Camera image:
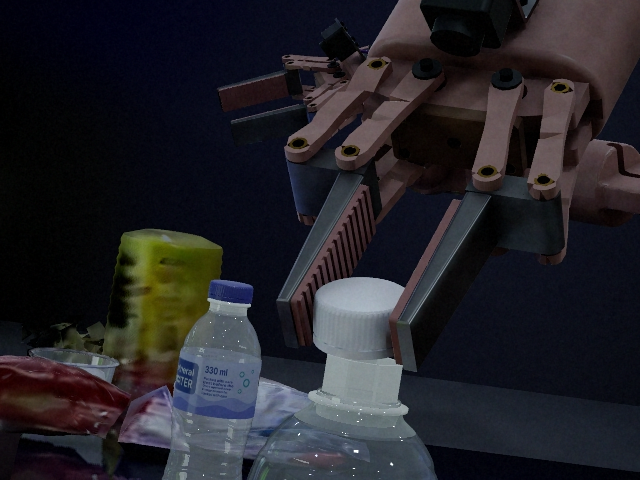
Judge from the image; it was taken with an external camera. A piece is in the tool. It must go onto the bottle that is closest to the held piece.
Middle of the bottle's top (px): [365, 358]
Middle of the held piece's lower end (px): [362, 339]
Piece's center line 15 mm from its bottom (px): [363, 294]
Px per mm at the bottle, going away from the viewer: 0.4
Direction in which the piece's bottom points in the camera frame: [-0.01, 0.93, 0.36]
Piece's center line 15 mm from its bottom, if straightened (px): [369, 291]
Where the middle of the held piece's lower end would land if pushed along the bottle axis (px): [359, 358]

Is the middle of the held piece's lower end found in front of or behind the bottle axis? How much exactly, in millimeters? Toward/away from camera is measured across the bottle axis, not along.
Can't tell exactly from this view: somewhere between 6 mm in front and 4 mm behind. A closer look or another angle would help.

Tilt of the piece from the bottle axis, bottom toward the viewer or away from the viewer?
Away

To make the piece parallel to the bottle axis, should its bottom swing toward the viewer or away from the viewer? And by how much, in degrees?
Toward, 17.0°

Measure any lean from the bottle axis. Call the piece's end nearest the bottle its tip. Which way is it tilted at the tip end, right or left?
right
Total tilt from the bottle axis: 18.3°
